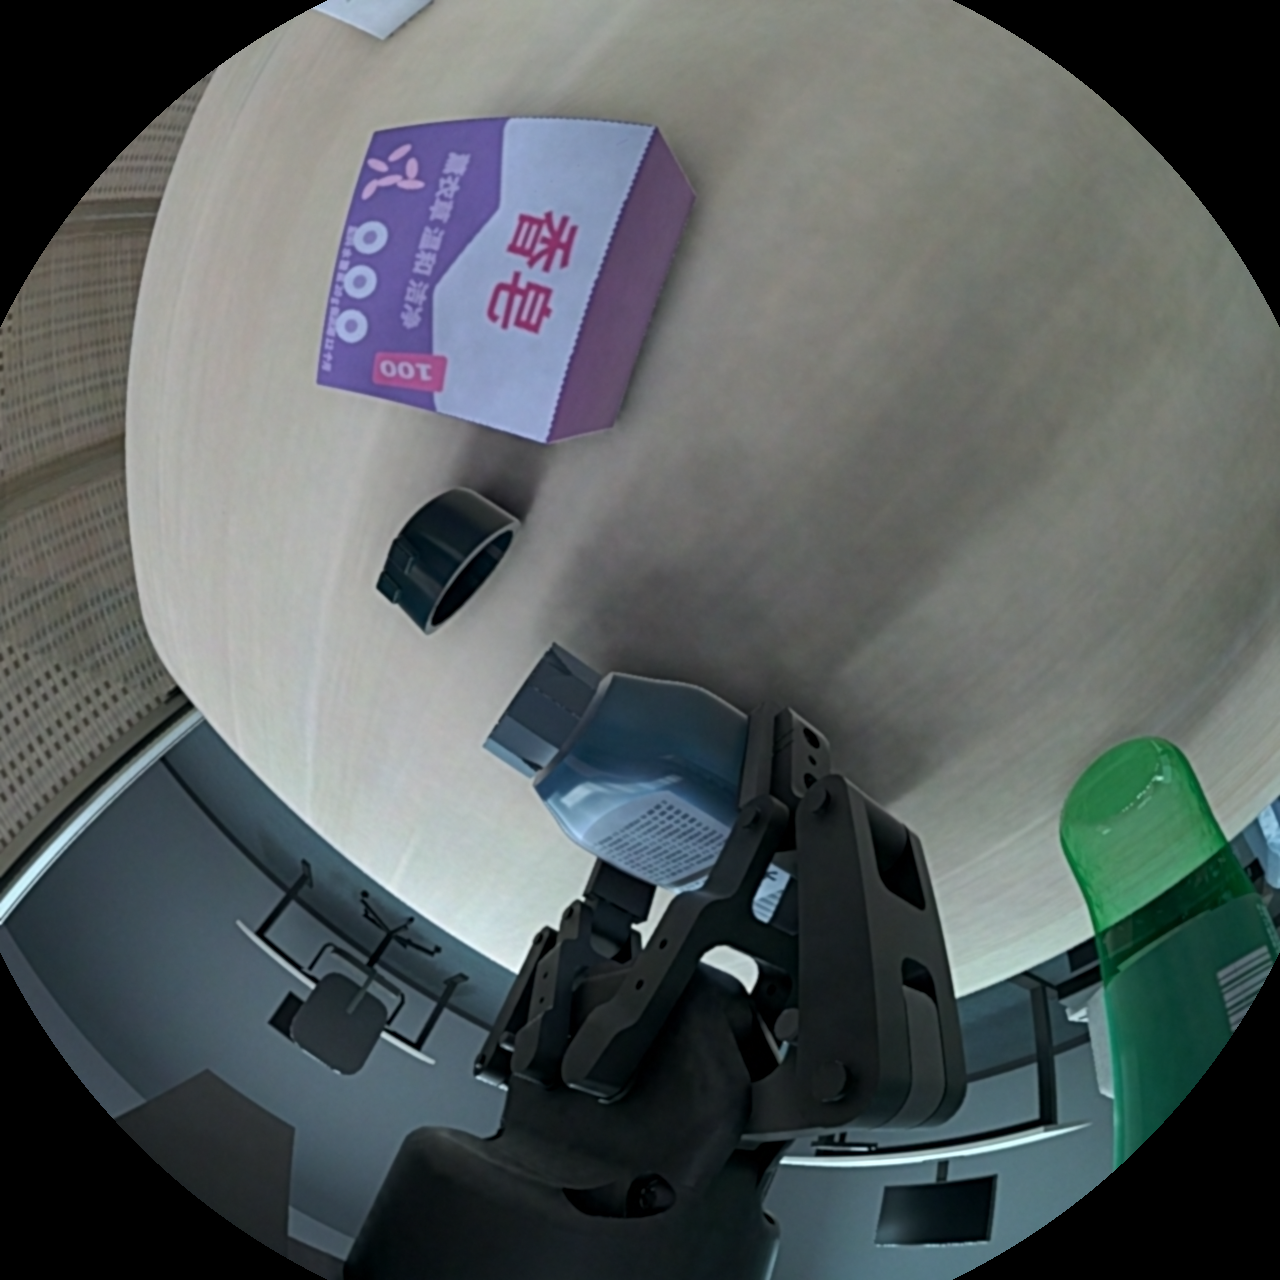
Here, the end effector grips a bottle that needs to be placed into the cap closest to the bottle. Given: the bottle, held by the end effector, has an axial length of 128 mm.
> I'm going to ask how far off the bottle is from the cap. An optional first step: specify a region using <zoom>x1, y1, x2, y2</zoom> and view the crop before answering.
<zoom>290, 420, 860, 990</zoom>
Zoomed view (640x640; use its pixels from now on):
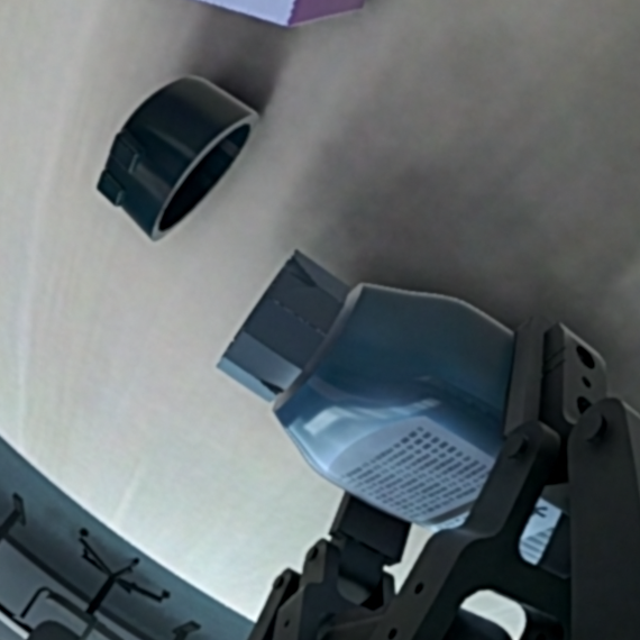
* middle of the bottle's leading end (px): (255, 306)
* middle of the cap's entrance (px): (204, 177)
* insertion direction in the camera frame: [-0.75, -0.64, -0.13]
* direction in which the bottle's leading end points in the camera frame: [-0.79, -0.59, -0.16]
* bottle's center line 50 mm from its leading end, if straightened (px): (408, 426)
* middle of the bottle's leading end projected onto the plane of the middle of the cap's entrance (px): (163, 227)
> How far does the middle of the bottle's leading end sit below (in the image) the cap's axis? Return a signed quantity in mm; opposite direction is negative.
16
